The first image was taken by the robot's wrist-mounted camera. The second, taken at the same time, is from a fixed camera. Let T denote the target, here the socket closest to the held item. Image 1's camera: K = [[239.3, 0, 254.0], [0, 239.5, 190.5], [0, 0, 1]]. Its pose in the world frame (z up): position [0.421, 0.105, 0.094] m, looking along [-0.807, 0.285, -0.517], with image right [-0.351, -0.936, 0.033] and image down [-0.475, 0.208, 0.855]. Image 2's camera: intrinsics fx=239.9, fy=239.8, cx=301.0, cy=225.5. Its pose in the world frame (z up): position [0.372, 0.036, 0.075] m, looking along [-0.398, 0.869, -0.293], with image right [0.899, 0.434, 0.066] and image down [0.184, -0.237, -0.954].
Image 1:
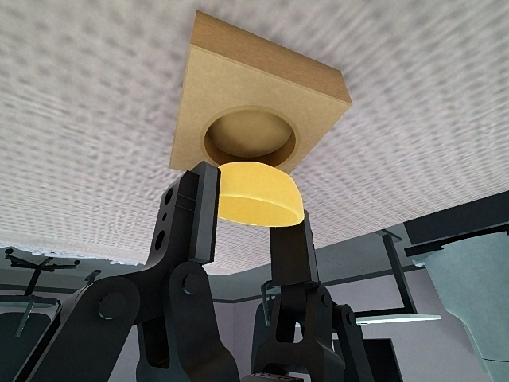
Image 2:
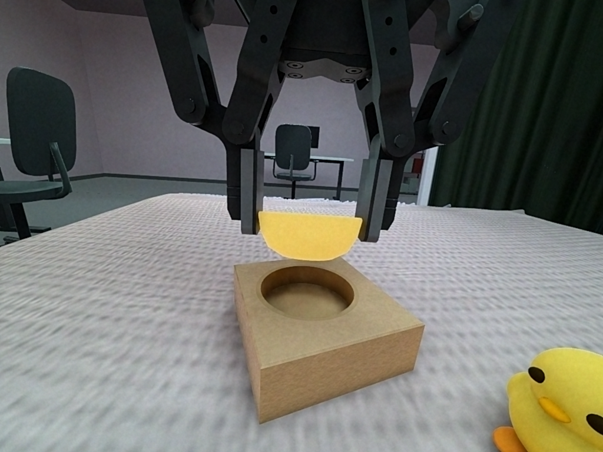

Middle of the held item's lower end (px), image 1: x=255, y=174
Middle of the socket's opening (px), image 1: x=250, y=146
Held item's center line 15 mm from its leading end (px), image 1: x=250, y=203
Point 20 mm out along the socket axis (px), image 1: x=251, y=177
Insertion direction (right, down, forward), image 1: [-0.03, -0.86, 0.52]
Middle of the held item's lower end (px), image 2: x=307, y=255
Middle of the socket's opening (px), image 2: x=307, y=286
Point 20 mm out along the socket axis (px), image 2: x=310, y=251
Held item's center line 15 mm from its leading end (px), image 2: x=309, y=224
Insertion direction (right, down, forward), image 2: [-0.07, 0.95, 0.29]
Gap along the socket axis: 18 mm
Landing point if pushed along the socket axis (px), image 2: x=304, y=288
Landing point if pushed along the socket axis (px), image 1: x=254, y=145

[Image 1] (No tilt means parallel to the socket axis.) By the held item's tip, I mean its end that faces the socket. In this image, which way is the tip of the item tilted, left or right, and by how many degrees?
Right, 11 degrees

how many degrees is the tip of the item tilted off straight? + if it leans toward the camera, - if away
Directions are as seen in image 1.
+11°

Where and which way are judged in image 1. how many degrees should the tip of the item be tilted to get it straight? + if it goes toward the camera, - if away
-11°

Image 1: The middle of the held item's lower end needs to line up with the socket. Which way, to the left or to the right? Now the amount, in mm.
Left, 2 mm
